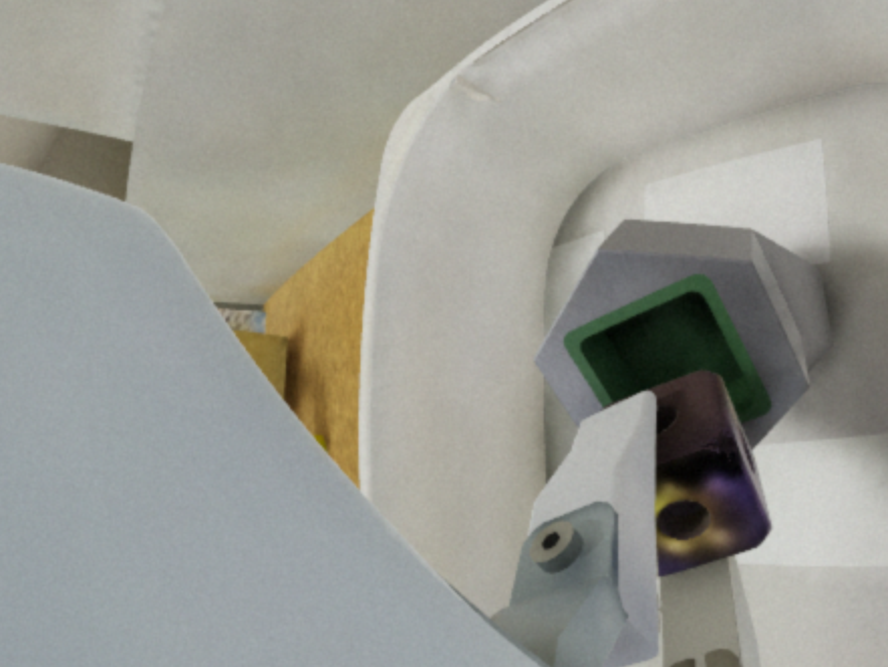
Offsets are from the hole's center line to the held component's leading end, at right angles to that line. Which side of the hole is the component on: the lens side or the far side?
the far side

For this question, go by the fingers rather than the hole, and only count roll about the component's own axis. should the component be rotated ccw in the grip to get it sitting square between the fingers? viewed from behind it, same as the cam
yes

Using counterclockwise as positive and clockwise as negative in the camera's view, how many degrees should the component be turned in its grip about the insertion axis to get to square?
+5°

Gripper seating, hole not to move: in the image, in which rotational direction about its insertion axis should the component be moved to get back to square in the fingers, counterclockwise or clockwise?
Counterclockwise

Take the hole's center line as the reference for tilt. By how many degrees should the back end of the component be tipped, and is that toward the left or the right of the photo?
9°, toward the left.

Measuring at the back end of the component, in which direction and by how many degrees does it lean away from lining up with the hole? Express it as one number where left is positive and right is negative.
-9°

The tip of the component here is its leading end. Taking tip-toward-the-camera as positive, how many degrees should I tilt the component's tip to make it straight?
2 degrees

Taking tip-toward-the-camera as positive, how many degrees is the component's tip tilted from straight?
-2 degrees

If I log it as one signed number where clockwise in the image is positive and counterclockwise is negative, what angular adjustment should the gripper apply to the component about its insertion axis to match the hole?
-5°

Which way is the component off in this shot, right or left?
It's off to the right.

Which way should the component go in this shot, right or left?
It should go left.

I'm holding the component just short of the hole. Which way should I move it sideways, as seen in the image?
Left.
